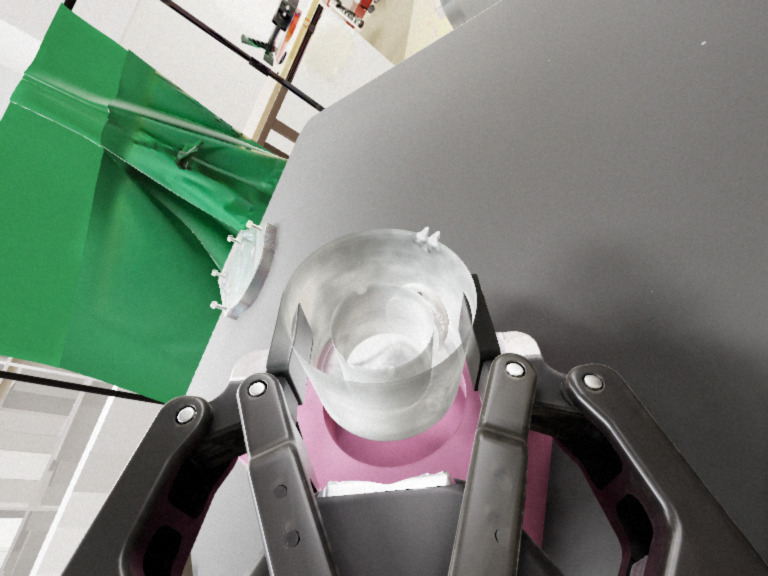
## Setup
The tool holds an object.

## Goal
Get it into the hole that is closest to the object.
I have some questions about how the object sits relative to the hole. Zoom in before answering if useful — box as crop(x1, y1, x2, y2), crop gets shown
crop(250, 230, 580, 560)
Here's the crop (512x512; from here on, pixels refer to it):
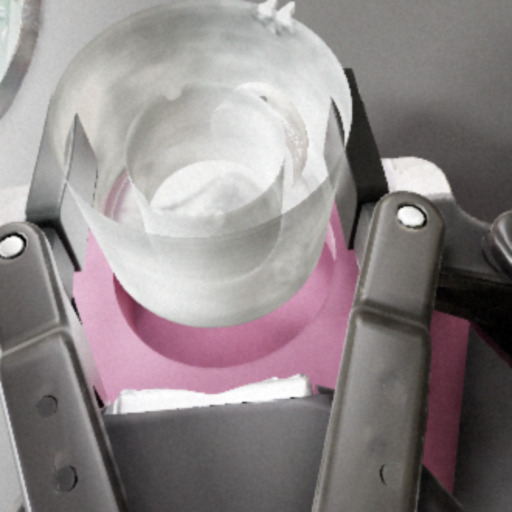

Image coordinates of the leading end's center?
(213,216)

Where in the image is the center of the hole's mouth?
(220,250)

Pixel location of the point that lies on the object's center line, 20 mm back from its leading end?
(208,176)

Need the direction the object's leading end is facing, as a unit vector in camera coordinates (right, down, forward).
[0.07, 0.64, 0.76]

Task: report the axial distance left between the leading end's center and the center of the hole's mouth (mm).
6.7 mm

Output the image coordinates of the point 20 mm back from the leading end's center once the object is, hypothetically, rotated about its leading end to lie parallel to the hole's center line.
(197,171)

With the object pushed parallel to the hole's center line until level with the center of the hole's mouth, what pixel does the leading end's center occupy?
(218,230)

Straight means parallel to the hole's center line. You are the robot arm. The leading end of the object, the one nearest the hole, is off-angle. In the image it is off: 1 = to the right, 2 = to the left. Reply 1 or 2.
2

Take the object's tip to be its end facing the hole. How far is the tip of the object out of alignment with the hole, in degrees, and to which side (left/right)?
6.0 degrees, left

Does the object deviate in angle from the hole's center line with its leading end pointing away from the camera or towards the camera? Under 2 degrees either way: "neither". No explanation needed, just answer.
Away

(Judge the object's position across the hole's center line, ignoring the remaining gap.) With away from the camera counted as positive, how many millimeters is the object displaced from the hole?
6.0 mm

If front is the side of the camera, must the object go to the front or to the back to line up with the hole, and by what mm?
To the front, 6.0 mm.
